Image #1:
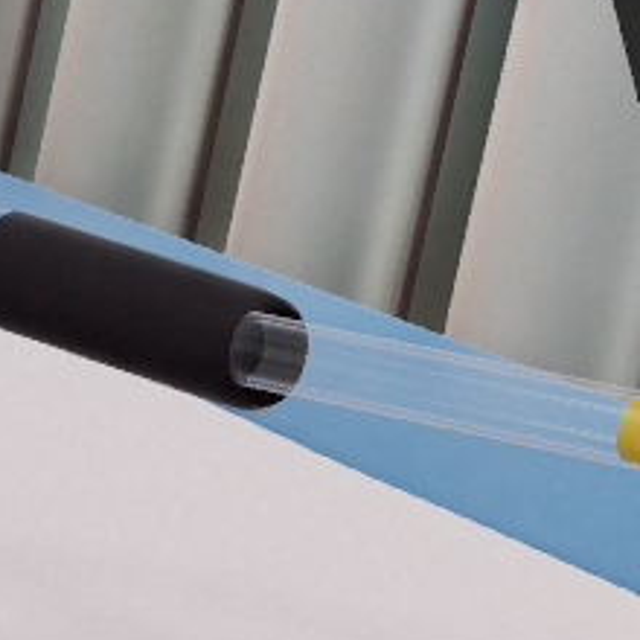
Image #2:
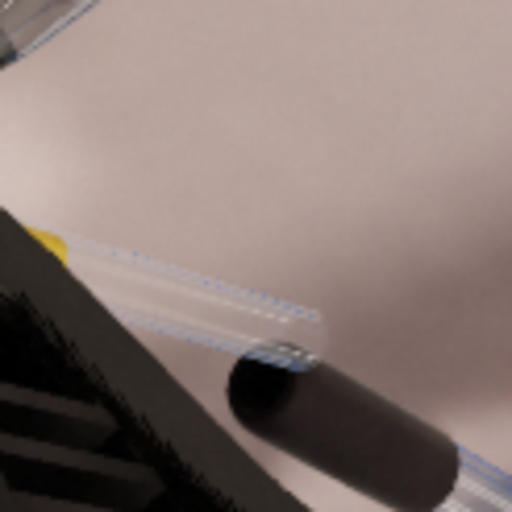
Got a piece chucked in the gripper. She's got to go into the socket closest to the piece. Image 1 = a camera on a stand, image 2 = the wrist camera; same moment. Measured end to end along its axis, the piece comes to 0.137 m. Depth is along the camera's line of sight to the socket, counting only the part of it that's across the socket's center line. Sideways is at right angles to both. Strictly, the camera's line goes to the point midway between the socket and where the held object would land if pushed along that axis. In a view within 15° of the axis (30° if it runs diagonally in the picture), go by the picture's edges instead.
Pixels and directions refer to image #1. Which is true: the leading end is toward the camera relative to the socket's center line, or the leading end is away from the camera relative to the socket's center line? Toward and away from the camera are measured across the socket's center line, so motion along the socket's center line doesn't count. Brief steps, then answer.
Image #1: leading end at (248, 348), socket at (273, 357)
Image #2: leading end at (304, 340), socket at (261, 382)
Let g be the gap along the axis, d the offset away from image #1's camera, and s the offset downward in image #1
s ≈ 0.1 mm
In image #1 it looks -1.9 mm out along the axis: 0.81 g + 0.58 d = -1.9
In image #2 it looks -5.2 mm across the axis (down is positive): 0.75 d - 0.66 s = -5.2
Solving: g = 2.6 mm, d = -6.8 mm
=> Toward

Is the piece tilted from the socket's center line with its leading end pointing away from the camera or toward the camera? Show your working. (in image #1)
If it were straight, the piece would be seen about 54° from end-on
It's seen about 61° from end-on
Its tail end leans 61 - 54 = 7° away from the camera, so its leading end points toward the camera
=> Toward

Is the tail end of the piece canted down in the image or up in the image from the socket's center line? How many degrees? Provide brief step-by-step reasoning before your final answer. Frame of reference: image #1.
Leading end at (248, 348)
20 mm back along its center line: (490, 398)
If it were straight, that would be at (463, 433)
The difference has a component of 41.8 px up in the image
At about 13.96 px/mm, that's 41.8 / 13.96 = 3.0 mm
Its tail end leans asin(3.0 / 20) = 9° that way, so its leading end points down in the image
=> Up, 9 degrees
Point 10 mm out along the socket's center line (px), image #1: (376, 397)
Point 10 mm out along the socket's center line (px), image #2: (193, 342)
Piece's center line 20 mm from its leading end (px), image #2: (147, 293)
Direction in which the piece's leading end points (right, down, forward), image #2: [0.66, 0.18, 0.73]
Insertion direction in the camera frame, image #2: [0.61, 0.36, 0.71]
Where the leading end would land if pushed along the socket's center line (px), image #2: (321, 350)
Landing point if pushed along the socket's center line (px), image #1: (223, 338)
